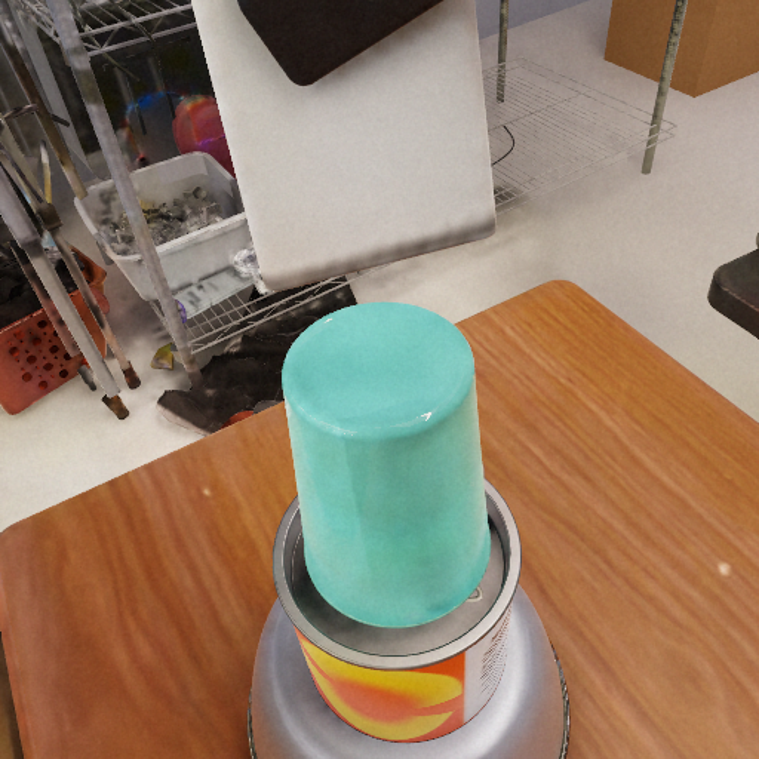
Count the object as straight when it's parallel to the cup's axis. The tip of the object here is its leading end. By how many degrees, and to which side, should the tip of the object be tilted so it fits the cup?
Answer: 3° to the left

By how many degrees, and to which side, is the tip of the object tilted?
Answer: 3° to the right
